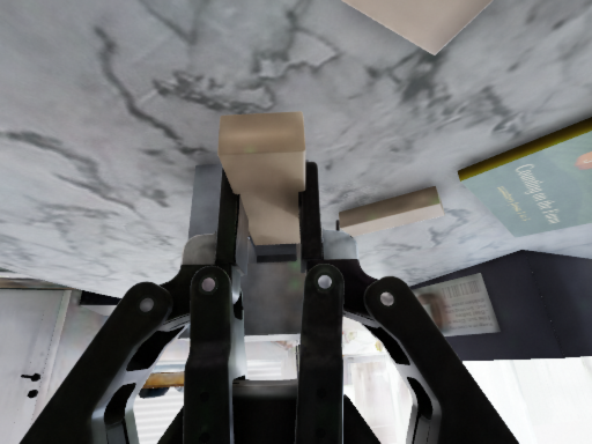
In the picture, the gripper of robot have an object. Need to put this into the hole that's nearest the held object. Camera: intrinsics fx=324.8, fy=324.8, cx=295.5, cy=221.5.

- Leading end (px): [279, 231]
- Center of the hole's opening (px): [271, 248]
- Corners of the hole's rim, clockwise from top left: [247, 235], [295, 233], [296, 261], [247, 263]
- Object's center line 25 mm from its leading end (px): [275, 208]
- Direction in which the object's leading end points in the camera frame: [0.02, 0.41, 0.91]
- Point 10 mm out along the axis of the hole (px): [269, 241]
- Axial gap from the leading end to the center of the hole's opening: 14.3 mm
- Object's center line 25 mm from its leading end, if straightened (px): [275, 209]
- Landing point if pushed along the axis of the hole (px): [281, 241]

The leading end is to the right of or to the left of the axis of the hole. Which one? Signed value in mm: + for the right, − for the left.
6.0

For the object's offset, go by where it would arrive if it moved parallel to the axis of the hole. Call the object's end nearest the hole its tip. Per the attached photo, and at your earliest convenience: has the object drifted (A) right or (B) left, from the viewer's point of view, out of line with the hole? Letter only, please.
A

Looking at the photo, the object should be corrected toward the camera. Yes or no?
Yes
